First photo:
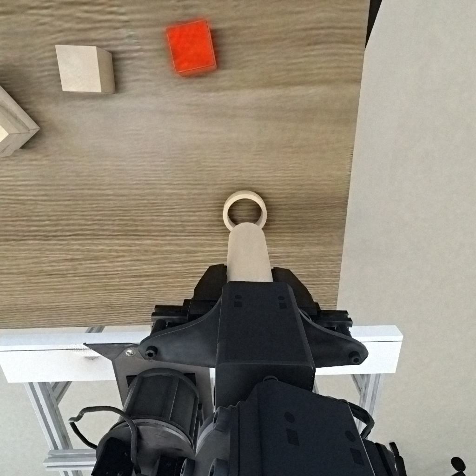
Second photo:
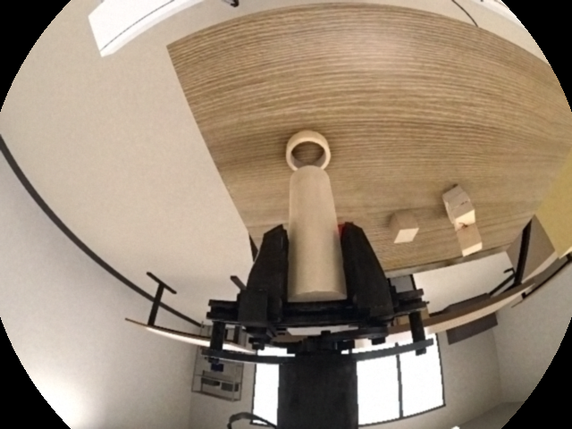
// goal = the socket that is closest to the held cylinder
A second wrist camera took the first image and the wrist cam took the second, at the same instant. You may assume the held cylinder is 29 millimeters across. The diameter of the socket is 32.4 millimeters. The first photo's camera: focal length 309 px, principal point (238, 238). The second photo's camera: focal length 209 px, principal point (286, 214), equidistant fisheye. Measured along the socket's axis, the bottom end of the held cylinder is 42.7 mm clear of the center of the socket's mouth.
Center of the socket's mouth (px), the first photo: (244, 215)
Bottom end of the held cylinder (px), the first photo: (246, 239)
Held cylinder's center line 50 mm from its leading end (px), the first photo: (248, 270)
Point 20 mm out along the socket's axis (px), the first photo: (245, 223)
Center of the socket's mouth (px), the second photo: (308, 157)
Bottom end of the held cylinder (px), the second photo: (309, 181)
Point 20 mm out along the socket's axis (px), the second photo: (309, 169)
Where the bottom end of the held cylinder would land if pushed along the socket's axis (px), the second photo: (307, 152)
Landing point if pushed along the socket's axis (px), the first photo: (245, 221)
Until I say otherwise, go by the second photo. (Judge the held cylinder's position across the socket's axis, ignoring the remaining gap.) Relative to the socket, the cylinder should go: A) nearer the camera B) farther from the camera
B
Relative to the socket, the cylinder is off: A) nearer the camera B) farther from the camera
A
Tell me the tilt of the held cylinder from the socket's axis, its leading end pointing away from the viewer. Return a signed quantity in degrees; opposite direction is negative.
1
